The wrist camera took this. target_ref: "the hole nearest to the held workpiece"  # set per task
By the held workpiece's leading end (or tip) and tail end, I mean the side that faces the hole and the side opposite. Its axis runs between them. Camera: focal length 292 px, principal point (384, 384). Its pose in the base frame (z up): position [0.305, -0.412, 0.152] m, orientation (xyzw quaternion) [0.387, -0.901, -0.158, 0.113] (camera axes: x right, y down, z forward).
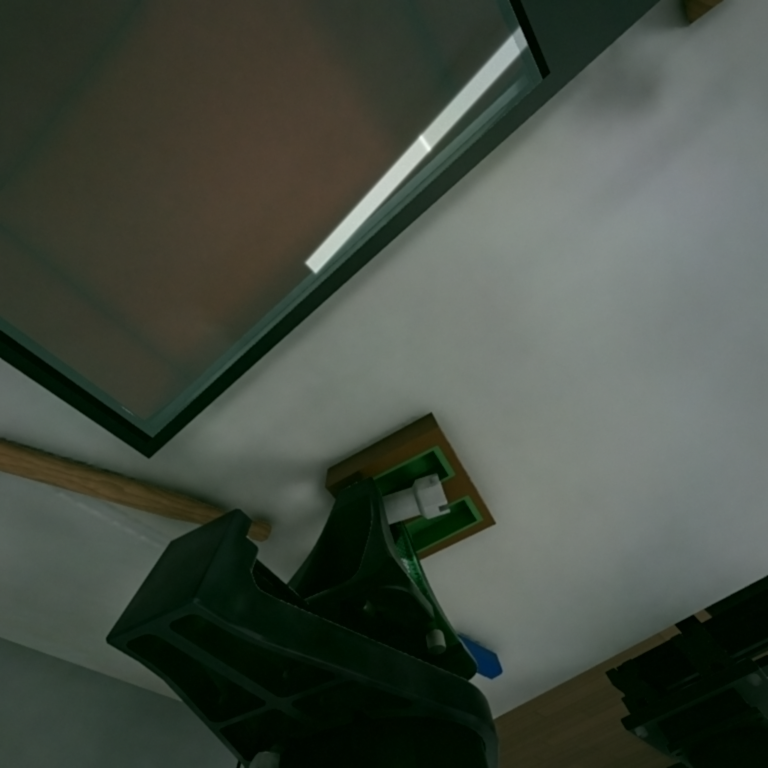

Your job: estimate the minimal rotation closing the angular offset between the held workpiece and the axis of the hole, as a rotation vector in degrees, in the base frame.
[1, 1, 0]
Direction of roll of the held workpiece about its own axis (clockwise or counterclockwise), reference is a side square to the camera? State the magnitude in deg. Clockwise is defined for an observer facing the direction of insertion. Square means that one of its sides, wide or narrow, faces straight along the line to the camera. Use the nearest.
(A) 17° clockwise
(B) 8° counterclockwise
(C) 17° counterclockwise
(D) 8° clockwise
B
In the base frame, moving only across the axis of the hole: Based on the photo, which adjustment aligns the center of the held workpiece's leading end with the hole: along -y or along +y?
-y
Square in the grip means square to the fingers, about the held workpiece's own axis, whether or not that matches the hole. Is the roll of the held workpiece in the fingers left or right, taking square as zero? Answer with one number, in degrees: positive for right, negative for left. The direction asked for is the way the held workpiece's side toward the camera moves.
10
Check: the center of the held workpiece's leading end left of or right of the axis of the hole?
Left
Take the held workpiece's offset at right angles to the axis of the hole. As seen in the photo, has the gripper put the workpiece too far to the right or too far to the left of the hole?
It has put it too far to the left.
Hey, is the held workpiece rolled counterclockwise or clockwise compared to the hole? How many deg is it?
Clockwise, 12°
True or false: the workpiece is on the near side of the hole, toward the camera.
False
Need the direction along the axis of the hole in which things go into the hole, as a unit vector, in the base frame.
[0.00, 0.00, -1.00]
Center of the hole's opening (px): (406, 481)
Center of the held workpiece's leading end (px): (400, 489)
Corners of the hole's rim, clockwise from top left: (362, 486), (432, 449), (449, 476), (382, 511)
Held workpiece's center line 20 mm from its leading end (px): (405, 518)
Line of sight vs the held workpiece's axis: 44°
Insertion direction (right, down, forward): [-0.08, -0.37, 0.92]
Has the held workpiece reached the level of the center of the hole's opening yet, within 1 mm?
No
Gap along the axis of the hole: 3.4 mm
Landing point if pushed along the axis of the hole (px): (399, 485)
